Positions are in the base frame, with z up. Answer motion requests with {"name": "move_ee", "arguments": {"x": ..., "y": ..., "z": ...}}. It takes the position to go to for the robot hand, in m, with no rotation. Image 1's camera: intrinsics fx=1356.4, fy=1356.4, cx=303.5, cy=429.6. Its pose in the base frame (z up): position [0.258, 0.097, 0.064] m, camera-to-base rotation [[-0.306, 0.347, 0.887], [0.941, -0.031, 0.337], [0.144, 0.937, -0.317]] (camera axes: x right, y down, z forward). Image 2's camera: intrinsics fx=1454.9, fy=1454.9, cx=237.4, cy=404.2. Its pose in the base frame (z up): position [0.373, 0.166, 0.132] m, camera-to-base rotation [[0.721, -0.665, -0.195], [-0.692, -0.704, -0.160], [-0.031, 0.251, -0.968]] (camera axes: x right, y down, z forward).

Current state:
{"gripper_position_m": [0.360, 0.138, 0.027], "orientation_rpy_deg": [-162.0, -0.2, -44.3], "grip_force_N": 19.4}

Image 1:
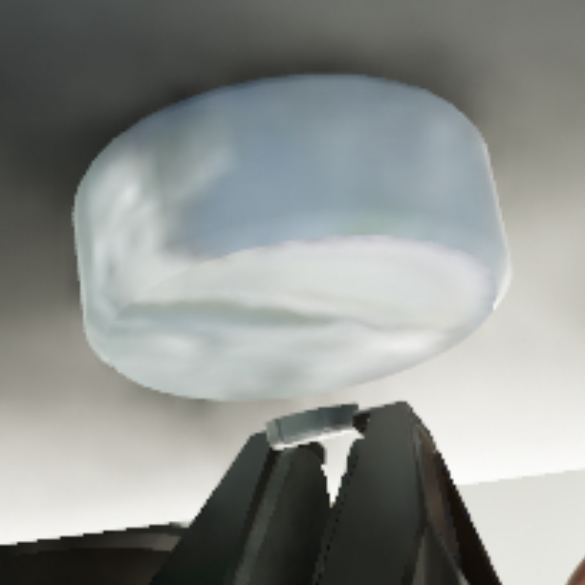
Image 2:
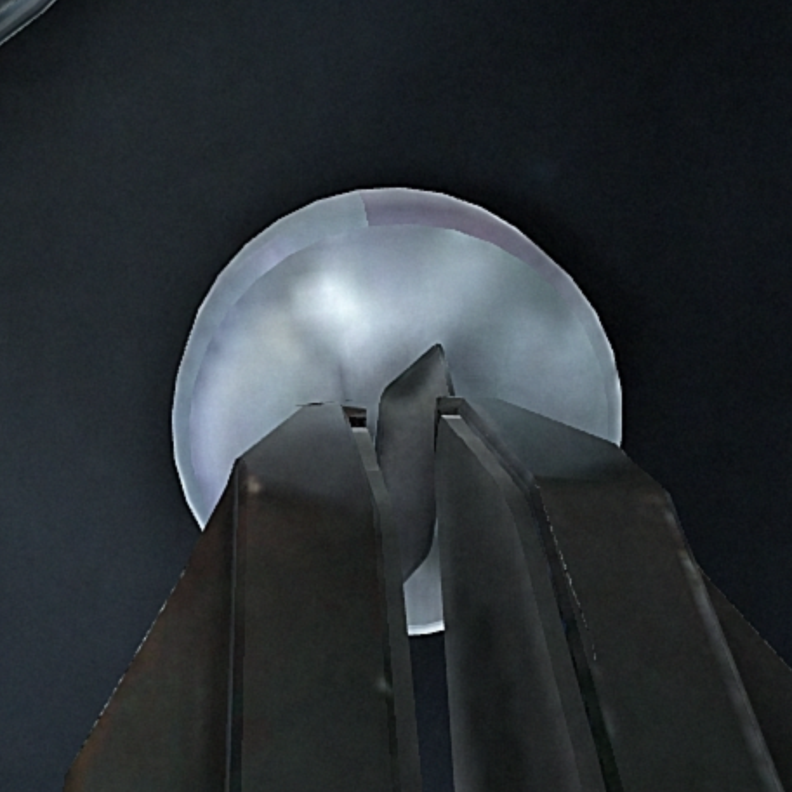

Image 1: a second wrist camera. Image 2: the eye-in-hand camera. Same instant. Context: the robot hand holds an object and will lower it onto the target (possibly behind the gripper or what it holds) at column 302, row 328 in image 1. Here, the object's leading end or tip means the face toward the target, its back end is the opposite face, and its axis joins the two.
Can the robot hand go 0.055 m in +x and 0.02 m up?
{"name": "move_ee", "arguments": {"x": 0.415, "y": 0.138, "z": 0.047}}
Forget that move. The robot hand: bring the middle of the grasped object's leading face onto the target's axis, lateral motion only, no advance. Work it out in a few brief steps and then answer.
Now at [0.360, 0.138, 0.027]
Move by [0.000, 0.001, 0.000]
x: 0.360 + 0.000 = 0.360
y: 0.138 + 0.001 = 0.139
z: 0.027 + 0.000 = 0.027
So: {"name": "move_ee", "arguments": {"x": 0.360, "y": 0.139, "z": 0.027}}
